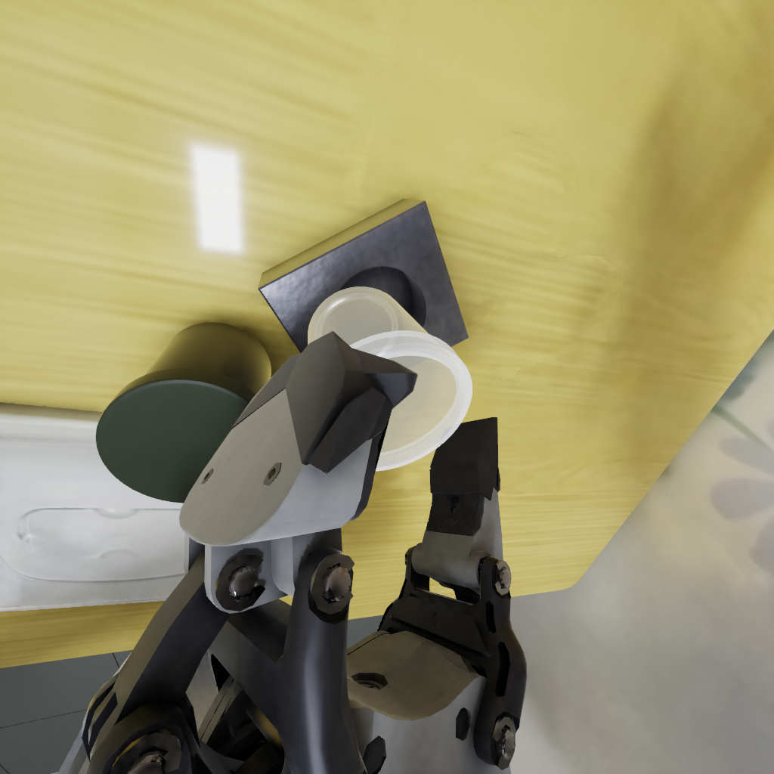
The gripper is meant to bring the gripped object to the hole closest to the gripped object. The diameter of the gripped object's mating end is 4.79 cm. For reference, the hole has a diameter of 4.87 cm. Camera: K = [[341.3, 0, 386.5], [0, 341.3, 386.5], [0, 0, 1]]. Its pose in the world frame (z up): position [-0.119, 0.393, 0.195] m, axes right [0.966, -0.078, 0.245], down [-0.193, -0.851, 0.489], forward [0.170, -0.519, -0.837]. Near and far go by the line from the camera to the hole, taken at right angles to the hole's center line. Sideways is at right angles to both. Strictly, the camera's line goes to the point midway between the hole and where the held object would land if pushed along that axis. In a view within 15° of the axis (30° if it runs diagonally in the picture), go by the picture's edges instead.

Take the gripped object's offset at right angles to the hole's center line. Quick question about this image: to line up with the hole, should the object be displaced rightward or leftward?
It should be displaced rightward.
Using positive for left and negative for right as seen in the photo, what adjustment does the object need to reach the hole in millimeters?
-13 mm
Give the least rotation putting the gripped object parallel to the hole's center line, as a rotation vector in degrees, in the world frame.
[-10, -2, 0]
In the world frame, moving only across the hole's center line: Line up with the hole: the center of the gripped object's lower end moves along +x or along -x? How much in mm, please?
+x, 14 mm
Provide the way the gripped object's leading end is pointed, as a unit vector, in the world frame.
[-0.03, 0.17, -0.98]
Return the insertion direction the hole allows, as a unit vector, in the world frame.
[0.00, 0.00, -1.00]
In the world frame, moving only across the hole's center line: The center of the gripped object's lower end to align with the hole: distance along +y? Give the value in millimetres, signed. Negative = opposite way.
-1
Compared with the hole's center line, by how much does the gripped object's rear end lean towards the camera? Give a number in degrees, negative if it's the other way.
-10
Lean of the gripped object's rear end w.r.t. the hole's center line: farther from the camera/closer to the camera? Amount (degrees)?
Farther, 10°
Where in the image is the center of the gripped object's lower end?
x=356, y=330
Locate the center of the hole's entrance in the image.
x=380, y=317
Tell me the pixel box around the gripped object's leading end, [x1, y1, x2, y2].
[308, 285, 401, 369]
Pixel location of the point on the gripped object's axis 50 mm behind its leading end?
x=388, y=402
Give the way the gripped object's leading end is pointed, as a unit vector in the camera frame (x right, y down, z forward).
[-0.29, -0.62, 0.73]
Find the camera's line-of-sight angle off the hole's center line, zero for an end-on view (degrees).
23°
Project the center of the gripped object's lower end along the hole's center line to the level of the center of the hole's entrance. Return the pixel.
x=351, y=320
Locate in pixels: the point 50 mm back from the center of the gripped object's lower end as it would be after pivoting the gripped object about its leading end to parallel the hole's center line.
x=382, y=383
